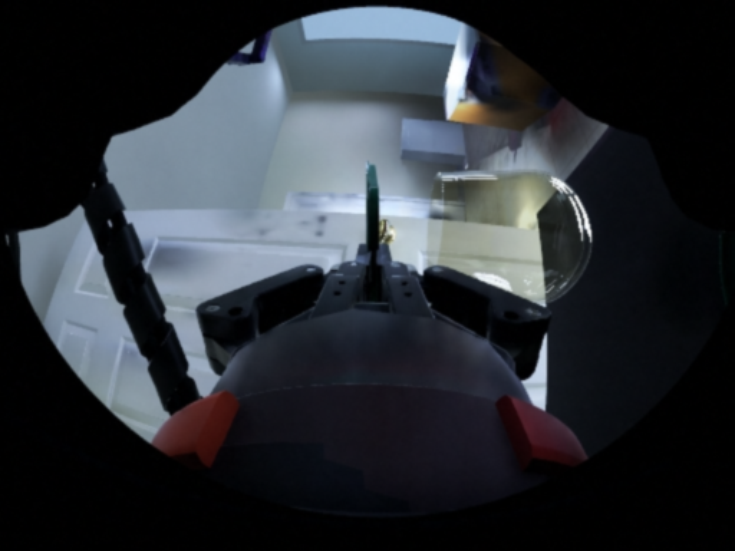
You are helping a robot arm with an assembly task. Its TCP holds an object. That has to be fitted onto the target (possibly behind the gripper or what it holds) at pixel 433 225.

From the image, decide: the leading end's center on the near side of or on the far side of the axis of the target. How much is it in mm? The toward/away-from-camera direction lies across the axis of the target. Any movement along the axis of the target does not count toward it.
Hard to tell from this view: probably between 3.0 mm to the far side and 30.0 mm to the far side. I'd look again from closer, or from another side.
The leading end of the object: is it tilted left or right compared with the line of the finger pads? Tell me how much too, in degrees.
Unclear from this view: somewhere between 78° right and 112° right. I'd look again from closer, or from another side.
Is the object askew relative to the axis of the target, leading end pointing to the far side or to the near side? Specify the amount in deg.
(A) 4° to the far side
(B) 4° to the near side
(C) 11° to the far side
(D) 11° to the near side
A
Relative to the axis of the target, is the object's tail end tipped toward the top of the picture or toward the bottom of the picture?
Down
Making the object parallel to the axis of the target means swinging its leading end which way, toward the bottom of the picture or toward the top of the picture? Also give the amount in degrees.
4° down
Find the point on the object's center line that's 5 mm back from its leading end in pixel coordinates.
(368, 236)
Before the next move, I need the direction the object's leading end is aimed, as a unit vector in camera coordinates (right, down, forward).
[1.00, -0.01, 0.01]
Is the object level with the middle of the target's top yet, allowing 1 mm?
No
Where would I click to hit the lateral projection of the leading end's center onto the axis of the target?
(376, 221)
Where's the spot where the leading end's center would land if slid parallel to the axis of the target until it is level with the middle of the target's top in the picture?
(431, 240)
